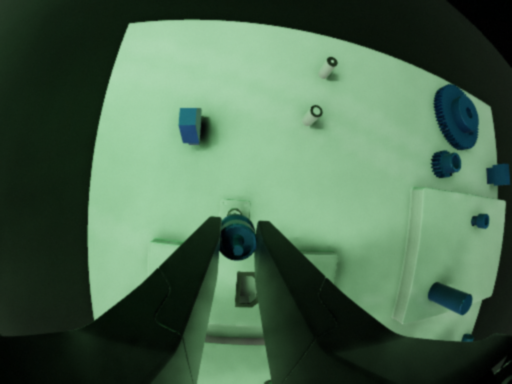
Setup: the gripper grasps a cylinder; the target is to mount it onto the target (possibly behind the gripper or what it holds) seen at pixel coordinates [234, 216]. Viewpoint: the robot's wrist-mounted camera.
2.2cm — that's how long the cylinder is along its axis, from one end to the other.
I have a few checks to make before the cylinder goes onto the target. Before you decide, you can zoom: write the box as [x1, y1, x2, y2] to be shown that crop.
[190, 170, 290, 270]
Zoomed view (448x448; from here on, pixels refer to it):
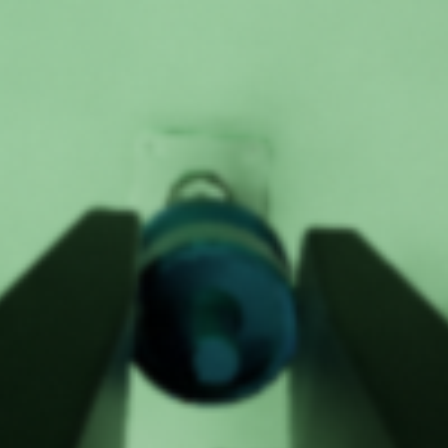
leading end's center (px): (207, 274)
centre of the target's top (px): (200, 209)
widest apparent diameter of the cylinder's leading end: 165 px
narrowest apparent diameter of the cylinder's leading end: 155 px
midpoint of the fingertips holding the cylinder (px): (199, 272)
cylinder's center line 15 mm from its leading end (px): (211, 327)
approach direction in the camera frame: [-0.09, 0.02, 1.00]
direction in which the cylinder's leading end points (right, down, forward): [-0.10, -0.11, 0.99]
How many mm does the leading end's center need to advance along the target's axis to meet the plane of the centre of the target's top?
Unclear from nearly end-on: roughly 23 to 37 mm. A look from the side would help.
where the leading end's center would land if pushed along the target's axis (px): (204, 235)
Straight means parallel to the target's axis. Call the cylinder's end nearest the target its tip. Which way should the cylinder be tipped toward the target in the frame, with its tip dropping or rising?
dropping
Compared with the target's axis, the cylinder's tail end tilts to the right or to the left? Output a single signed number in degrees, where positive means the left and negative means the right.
-1
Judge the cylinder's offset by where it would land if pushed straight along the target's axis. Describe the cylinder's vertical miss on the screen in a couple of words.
Too far down
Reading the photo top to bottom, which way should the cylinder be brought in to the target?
Toward the top
